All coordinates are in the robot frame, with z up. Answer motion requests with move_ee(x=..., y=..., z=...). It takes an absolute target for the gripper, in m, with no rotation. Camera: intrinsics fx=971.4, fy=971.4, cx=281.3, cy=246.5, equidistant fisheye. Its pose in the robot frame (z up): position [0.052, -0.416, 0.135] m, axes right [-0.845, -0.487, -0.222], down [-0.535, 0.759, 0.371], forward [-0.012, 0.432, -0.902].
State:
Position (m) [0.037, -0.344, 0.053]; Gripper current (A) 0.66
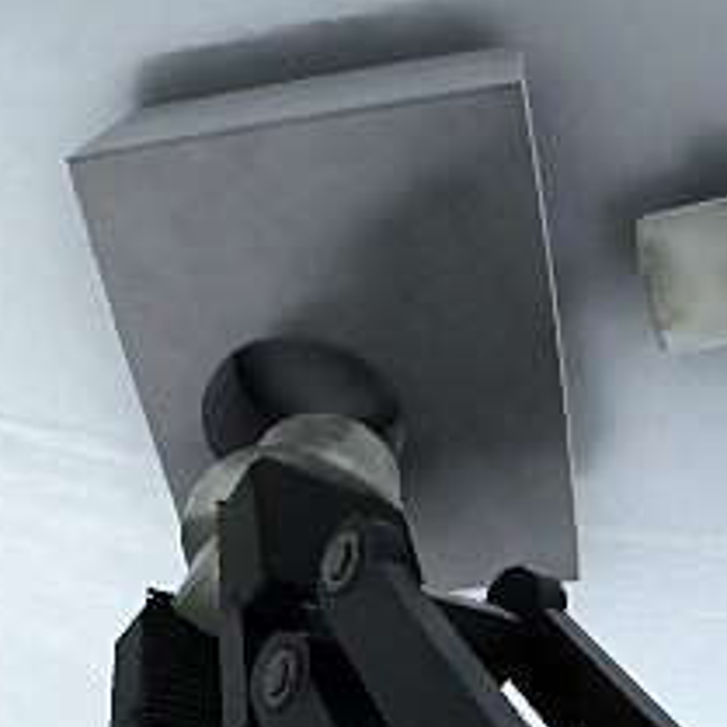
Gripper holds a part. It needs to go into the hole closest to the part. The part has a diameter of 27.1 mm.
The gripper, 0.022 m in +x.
move_ee(x=0.059, y=-0.344, z=0.053)

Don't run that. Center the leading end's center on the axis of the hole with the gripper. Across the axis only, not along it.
move_ee(x=0.043, y=-0.343, z=0.053)

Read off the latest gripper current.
0.66 A
